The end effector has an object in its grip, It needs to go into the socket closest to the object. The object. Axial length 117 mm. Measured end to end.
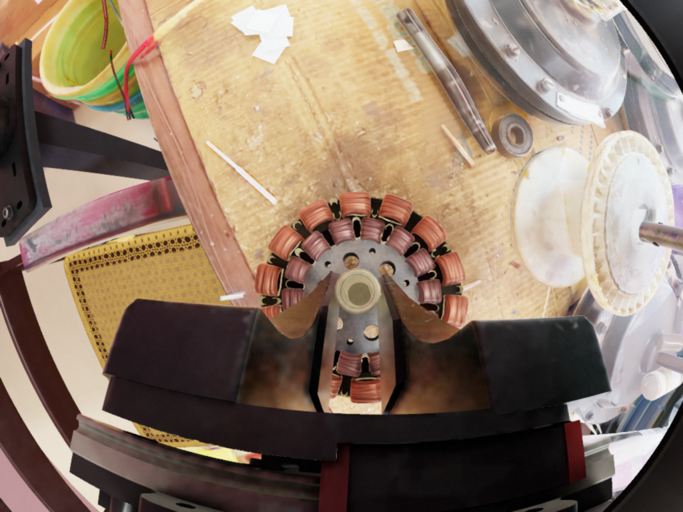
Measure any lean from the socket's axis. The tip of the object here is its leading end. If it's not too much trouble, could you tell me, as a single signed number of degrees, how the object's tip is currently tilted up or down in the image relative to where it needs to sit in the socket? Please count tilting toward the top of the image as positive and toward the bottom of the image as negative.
+3.5°
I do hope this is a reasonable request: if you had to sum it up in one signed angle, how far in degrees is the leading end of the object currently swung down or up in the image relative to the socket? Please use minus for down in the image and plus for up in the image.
+3.5°
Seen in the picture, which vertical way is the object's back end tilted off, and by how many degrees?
Down, 3.5°
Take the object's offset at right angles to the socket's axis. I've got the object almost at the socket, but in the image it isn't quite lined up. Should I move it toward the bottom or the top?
top
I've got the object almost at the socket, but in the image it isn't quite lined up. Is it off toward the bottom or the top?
bottom
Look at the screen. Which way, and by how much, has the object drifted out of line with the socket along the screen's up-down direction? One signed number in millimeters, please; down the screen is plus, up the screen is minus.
+4 mm
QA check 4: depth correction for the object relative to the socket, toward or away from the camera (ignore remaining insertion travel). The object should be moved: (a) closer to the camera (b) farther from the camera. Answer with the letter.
b
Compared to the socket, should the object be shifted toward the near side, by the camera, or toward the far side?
Toward the far side, 3 mm.
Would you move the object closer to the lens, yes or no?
No
